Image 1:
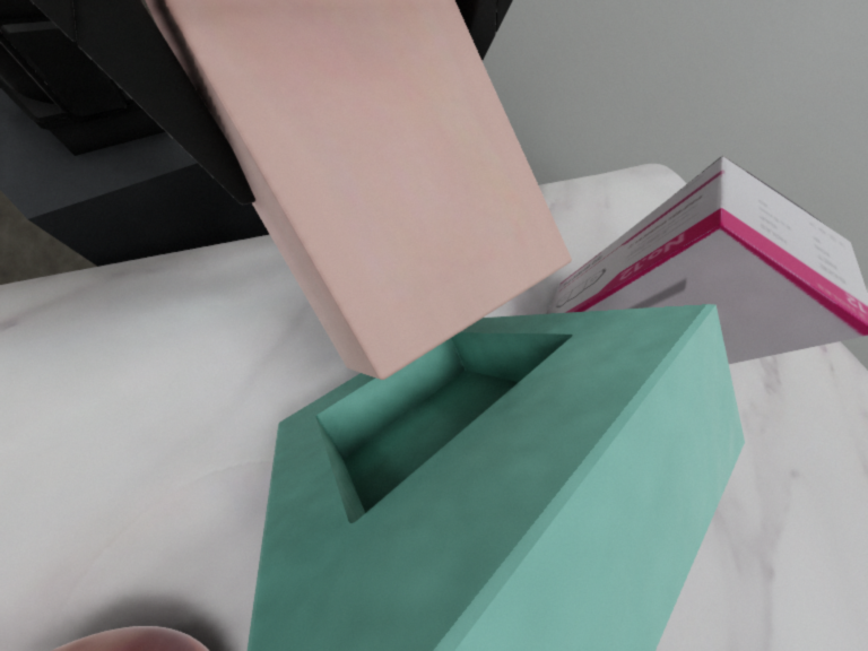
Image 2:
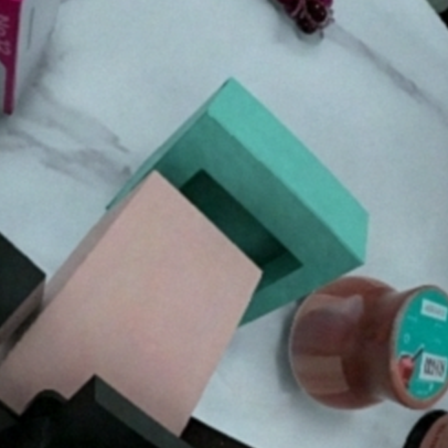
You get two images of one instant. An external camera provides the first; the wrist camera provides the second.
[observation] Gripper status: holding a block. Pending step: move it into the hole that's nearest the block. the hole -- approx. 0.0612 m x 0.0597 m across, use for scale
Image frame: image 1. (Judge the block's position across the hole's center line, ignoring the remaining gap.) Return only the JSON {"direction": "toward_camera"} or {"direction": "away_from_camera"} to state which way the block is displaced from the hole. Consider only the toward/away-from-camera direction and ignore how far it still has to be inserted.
{"direction": "away_from_camera"}
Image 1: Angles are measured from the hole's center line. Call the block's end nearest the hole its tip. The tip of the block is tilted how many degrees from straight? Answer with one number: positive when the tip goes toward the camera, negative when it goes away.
+7°
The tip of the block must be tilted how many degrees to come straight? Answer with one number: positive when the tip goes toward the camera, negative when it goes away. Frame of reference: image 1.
-7°
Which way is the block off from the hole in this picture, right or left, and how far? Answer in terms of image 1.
Right, 12.9 mm
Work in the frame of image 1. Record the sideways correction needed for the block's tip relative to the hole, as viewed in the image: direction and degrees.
Left, 3°
